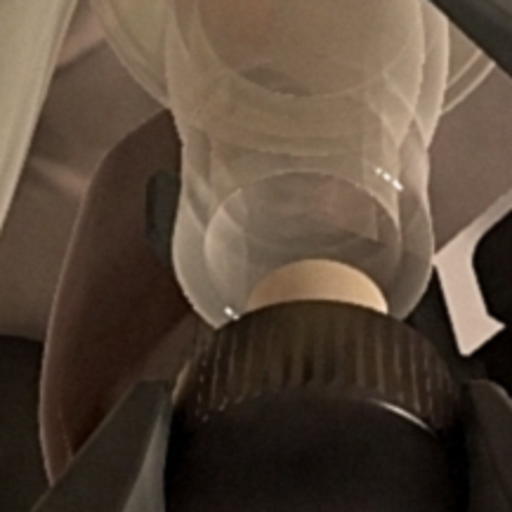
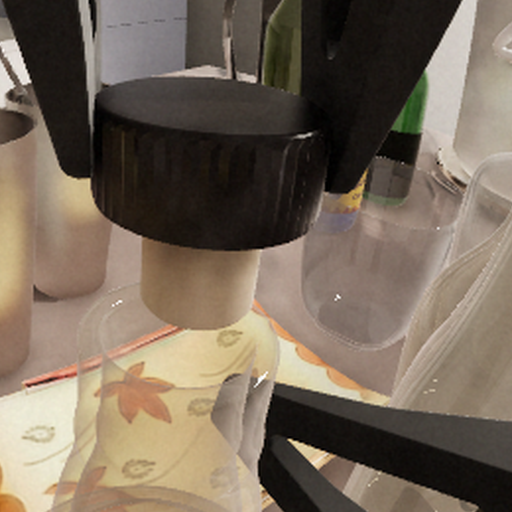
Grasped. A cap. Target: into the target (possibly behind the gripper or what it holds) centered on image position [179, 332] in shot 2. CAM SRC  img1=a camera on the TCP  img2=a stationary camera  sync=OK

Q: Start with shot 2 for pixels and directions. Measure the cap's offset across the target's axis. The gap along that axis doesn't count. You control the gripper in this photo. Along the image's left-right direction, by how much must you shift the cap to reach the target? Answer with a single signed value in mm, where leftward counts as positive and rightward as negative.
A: +1.8 mm
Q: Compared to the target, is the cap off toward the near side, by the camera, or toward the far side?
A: Toward the near side, 1.6 mm.
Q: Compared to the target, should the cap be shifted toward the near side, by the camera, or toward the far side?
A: Toward the far side, 1.6 mm.
